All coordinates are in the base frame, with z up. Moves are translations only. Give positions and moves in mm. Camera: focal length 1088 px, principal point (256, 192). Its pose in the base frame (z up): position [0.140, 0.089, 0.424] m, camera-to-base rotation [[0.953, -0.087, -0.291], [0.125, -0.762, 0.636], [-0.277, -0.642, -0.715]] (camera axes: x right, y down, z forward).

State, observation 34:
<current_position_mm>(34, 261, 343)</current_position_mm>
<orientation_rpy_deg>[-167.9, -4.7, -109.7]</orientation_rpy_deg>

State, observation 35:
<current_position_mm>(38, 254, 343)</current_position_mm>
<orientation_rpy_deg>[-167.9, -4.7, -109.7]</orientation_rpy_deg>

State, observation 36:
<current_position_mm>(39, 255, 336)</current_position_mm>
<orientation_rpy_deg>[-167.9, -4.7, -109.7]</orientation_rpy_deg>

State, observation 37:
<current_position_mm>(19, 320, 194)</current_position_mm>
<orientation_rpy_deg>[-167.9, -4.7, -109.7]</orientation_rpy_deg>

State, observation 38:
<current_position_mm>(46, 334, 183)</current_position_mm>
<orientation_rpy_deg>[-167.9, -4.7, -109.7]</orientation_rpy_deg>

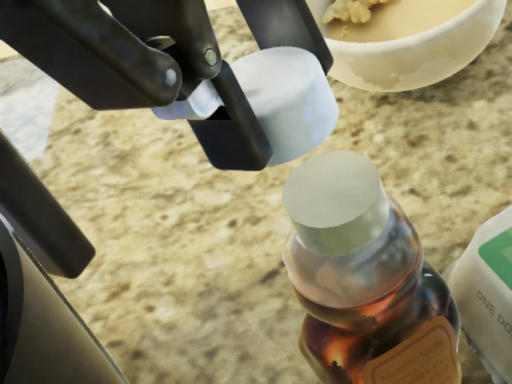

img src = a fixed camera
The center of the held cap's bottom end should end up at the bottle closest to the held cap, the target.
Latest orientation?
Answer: [-167.9, -4.7, -109.7]

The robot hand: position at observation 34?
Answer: (34, 261, 343)
